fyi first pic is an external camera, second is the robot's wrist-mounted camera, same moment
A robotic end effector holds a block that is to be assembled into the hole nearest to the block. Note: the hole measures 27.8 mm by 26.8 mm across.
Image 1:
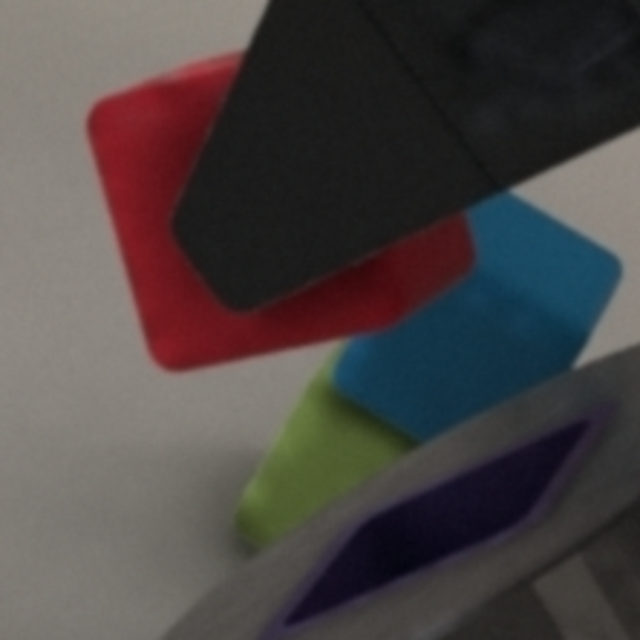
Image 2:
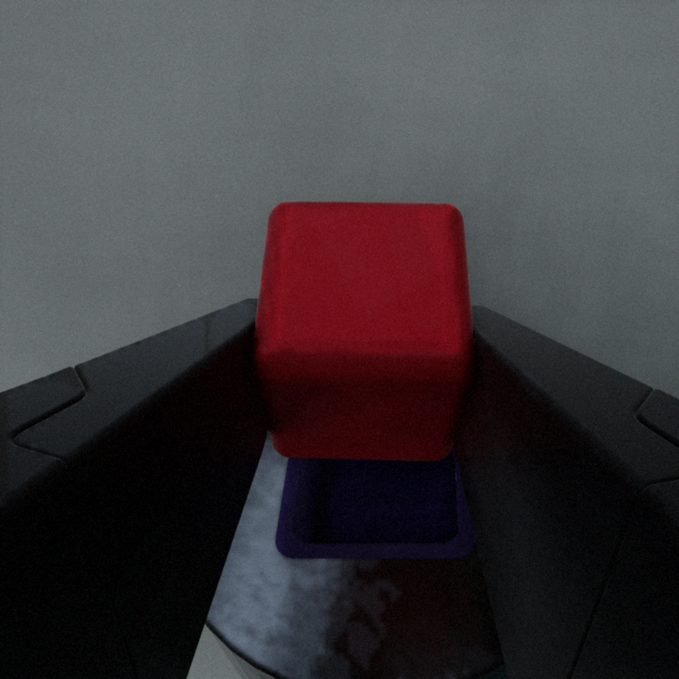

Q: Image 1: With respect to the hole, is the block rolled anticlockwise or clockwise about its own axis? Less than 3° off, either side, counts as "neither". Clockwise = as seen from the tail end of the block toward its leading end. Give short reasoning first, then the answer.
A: Across its leading end, its midline runs from (202, 352) to (444, 301)
Matched to the hole, that would run from (204, 352) to (443, 301)
So it's rolled about 1° anticlockwise
Answer: neither
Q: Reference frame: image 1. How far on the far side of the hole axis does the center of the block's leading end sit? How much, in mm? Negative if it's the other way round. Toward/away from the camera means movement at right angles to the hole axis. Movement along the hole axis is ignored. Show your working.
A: Image 1: leading end at (321, 327), hole at (438, 521)
Image 2: leading end at (362, 383), hole at (376, 469)
Let g be the gap along the axis, d the offset away from image 1's camera, and s the offset to the right in image 1
s ≈ -0.1 mm
In image 1 it looks 21.2 mm out along the axis: 0.98 g + 0.22 d = 21.2
In image 2 it looks 0.3 mm across the axis (right is positive): 0.96 d + 0.28 s = 0.3
Solving: g = 21.6 mm, d = 0.3 mm
Answer: 0.3
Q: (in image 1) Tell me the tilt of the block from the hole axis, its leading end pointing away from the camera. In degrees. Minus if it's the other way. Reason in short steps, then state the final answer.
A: If it were straight, the block would be seen about 81° from end-on
It's seen about 82° from end-on
Its tail end leans 82 - 81 = 1° further from the camera, so its leading end points nearer to the camera
Answer: -1
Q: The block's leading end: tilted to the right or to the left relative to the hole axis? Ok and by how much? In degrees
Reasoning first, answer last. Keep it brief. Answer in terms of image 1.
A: Leading end at (321, 327)
10 mm back along its center line: (293, 225)
If it were straight, that would be at (267, 236)
The difference has a component of 28.1 px to the right
At about 10.69 px/mm, that's 28.1 / 10.69 = 2.6 mm
Its tail end leans asin(2.6 / 10) = 15° that way, so its leading end points to the left
Answer: 15° left
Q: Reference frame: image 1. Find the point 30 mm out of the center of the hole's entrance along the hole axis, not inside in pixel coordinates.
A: (278, 251)
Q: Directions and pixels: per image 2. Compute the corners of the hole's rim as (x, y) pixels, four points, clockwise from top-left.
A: (308, 409), (452, 404), (459, 543), (289, 543)
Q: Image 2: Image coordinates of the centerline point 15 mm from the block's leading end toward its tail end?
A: (363, 328)
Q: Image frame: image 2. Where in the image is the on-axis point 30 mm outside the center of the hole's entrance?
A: (353, 345)
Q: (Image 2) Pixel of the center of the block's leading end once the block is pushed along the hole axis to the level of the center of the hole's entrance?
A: (377, 467)
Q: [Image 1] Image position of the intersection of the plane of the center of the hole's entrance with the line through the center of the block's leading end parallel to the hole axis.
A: (437, 521)
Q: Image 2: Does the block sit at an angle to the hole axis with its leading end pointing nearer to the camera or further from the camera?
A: Further
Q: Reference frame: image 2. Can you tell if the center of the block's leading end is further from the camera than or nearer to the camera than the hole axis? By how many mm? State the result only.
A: 0.2 mm further
